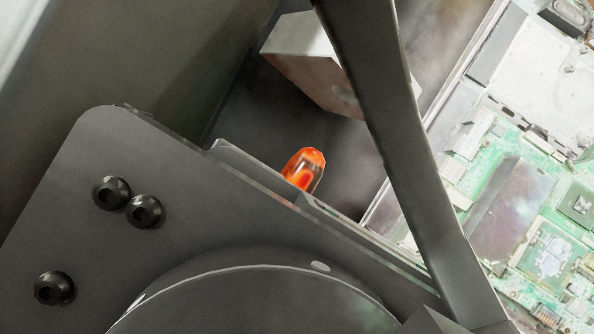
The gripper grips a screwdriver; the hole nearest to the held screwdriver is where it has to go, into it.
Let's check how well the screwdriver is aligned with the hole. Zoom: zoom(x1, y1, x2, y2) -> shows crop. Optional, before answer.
zoom(240, 70, 420, 250)
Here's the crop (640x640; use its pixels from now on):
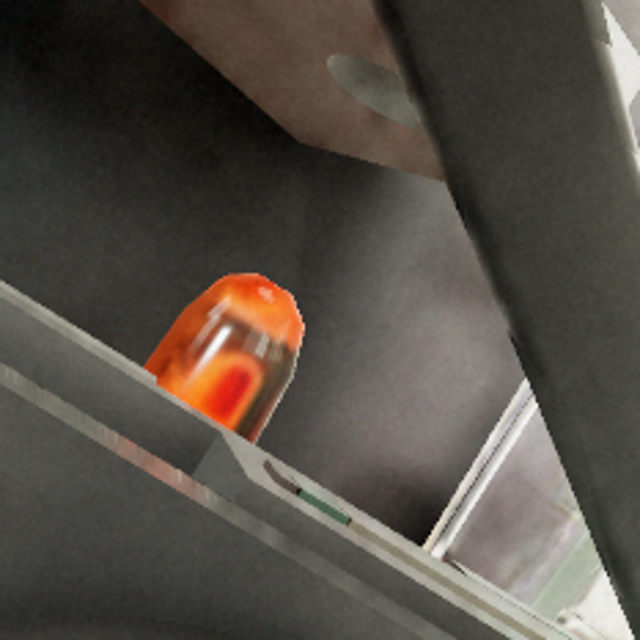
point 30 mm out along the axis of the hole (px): (282, 269)

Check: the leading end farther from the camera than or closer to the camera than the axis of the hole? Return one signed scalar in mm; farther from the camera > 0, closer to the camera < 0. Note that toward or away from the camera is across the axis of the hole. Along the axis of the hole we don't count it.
-9.8
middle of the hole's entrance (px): (386, 94)
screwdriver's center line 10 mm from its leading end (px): (236, 346)
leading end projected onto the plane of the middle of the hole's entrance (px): (398, 75)
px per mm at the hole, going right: 6.8
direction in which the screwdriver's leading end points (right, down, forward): [0.53, -0.84, -0.09]
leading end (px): (274, 284)
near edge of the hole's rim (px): (397, 74)
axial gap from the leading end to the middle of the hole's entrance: 33.4 mm
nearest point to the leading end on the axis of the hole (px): (270, 289)
